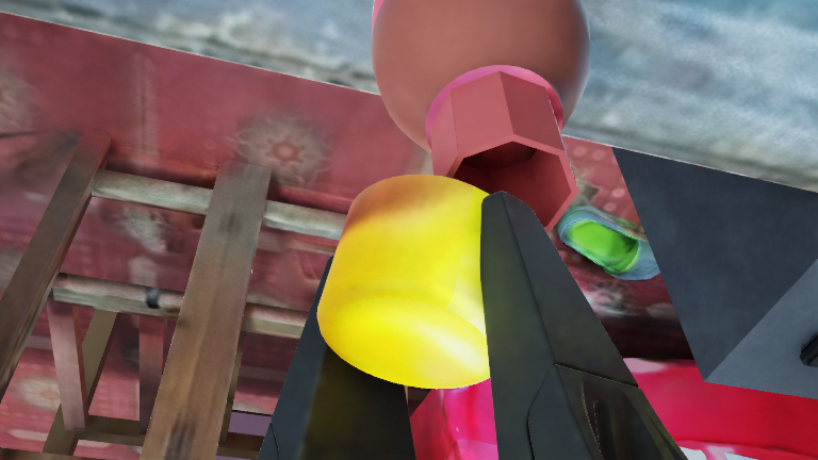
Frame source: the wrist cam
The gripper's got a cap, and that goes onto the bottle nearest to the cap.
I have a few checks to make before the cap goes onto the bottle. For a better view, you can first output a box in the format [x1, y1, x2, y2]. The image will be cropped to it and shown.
[140, 0, 600, 460]
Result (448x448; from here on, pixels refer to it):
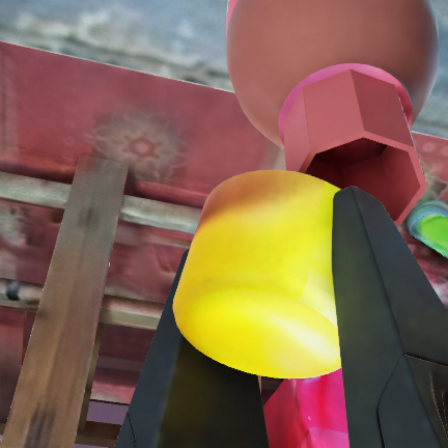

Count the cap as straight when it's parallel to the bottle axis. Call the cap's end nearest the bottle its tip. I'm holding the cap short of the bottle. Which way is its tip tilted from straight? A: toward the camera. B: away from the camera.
A

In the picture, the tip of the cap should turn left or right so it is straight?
left

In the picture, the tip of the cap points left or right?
right

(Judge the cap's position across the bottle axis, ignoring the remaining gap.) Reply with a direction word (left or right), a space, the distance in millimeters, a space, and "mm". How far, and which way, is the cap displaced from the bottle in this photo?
left 15.0 mm

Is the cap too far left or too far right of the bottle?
left
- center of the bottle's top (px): (358, 188)
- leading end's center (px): (287, 222)
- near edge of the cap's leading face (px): (274, 163)
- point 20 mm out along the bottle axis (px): (371, 257)
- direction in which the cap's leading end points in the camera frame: [0.18, -0.76, 0.63]
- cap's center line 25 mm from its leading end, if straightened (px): (295, 320)
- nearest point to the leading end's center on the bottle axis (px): (362, 212)
